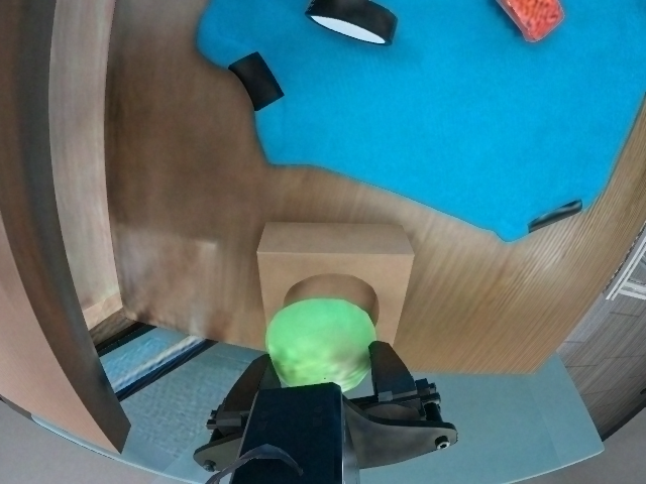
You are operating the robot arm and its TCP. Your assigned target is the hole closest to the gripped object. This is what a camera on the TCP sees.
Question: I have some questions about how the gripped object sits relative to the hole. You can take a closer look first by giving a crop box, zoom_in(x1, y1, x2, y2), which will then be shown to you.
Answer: zoom_in(190, 200, 390, 400)
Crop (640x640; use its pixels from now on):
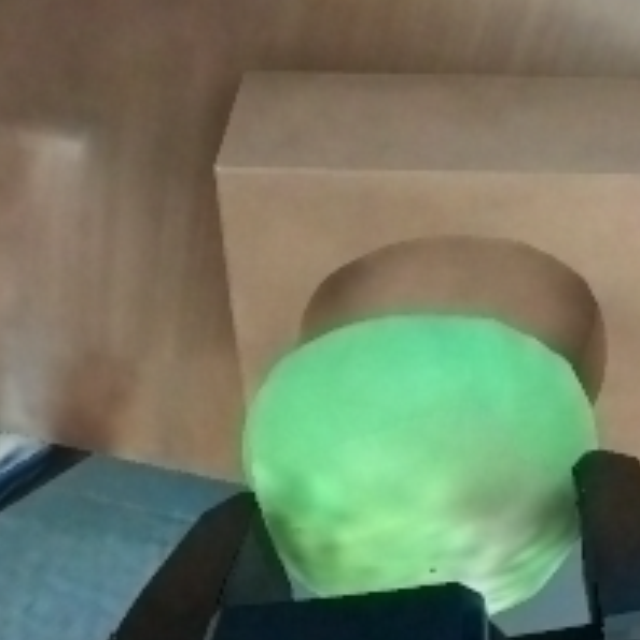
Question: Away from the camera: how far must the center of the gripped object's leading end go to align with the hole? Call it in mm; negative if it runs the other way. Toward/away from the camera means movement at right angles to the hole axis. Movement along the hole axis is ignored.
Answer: +5.7
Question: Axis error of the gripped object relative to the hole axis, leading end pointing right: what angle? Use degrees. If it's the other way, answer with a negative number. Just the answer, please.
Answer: -2
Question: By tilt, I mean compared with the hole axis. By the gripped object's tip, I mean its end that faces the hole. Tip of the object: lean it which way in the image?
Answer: Right
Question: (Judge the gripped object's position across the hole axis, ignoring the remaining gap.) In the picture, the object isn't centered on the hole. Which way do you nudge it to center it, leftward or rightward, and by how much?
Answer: Rightward, 6.1 mm
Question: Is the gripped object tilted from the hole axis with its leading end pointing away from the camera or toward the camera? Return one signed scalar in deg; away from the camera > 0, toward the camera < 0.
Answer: +6
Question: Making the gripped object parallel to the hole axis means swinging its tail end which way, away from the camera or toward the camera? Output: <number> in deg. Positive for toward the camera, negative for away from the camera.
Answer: -6
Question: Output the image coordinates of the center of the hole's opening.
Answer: (455, 362)
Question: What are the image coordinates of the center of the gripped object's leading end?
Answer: (424, 453)
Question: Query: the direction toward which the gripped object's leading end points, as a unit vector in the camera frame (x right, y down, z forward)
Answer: [-0.03, -0.43, 0.90]
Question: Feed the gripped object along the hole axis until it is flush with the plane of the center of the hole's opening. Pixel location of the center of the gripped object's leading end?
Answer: (424, 342)
